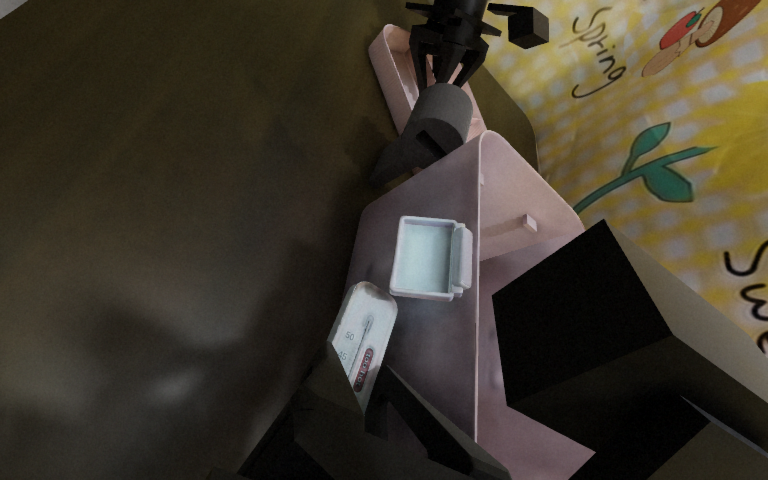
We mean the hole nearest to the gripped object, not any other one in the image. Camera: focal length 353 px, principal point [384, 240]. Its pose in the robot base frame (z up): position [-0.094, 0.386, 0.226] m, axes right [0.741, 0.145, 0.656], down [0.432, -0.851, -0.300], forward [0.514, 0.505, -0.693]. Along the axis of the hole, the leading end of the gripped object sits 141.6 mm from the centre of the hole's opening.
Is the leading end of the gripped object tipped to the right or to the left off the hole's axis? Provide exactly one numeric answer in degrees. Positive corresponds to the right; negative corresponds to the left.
+1.1
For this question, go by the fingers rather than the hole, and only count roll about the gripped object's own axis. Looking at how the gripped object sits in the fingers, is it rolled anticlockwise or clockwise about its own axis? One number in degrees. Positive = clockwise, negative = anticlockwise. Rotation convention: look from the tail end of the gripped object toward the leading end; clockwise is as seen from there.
+5.8
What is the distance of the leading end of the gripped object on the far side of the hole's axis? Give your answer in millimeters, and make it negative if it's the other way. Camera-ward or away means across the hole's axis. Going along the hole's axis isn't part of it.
-5.0
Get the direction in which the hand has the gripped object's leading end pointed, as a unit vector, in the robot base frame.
[0.17, 0.98, 0.06]
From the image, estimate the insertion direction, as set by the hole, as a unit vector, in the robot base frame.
[0.19, 0.98, 0.00]
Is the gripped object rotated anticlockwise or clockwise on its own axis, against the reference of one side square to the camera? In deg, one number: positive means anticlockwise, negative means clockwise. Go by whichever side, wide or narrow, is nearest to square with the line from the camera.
-26.4
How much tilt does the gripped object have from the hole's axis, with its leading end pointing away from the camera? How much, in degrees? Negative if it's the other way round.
-3.6
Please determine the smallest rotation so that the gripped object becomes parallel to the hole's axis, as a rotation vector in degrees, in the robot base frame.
[-4, 1, -1]
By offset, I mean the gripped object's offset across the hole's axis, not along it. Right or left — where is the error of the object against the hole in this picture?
Left
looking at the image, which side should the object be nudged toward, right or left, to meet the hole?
right
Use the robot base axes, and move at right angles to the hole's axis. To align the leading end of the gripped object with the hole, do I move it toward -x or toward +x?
+x
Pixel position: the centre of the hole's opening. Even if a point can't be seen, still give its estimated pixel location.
[431, 146]
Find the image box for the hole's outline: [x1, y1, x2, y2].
[413, 129, 449, 162]
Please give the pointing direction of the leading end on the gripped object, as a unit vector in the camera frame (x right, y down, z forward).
[0.31, -0.78, 0.54]
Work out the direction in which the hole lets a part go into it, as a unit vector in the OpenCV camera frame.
[0.28, -0.75, 0.59]
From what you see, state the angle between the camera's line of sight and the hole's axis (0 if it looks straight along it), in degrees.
37.2°
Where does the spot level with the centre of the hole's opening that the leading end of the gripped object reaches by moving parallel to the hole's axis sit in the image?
[429, 140]
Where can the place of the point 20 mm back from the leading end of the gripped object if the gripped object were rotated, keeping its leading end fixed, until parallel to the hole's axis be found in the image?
[365, 322]
